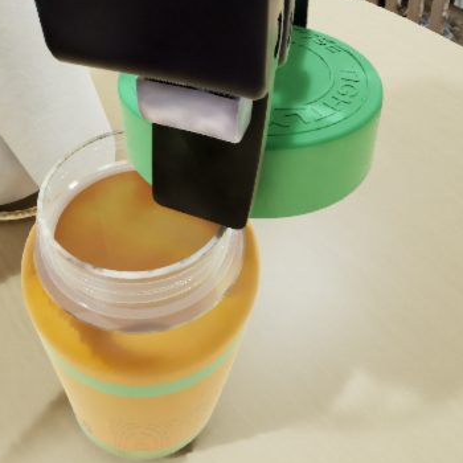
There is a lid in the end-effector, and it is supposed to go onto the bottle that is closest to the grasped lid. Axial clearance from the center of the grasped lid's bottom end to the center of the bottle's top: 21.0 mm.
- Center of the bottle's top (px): (135, 191)
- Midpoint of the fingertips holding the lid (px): (242, 139)
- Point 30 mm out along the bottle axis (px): (126, 113)
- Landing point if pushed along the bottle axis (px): (244, 183)
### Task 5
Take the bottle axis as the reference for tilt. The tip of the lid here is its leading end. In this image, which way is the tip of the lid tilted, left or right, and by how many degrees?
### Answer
Right, 2 degrees
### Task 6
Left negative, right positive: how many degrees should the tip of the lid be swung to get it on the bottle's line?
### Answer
-2°
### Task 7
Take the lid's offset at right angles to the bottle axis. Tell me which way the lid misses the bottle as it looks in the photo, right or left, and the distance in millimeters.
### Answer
Right, 33.6 millimeters
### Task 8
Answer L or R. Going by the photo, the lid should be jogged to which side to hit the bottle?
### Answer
L
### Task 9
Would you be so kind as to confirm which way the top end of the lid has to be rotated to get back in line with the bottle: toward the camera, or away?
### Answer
Toward
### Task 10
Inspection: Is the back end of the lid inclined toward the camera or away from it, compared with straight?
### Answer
The back end is inclined 8° away from the camera.
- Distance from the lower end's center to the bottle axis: 33.8 mm
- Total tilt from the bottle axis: 8°
